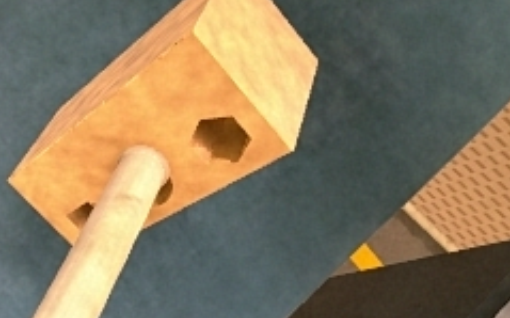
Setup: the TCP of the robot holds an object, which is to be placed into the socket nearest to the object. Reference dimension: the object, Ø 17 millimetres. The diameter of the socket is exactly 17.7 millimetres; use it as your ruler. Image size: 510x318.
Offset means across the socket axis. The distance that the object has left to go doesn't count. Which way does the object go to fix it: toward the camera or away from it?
Away from the camera, 7 mm.

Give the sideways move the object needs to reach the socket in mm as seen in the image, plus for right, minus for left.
+3 mm
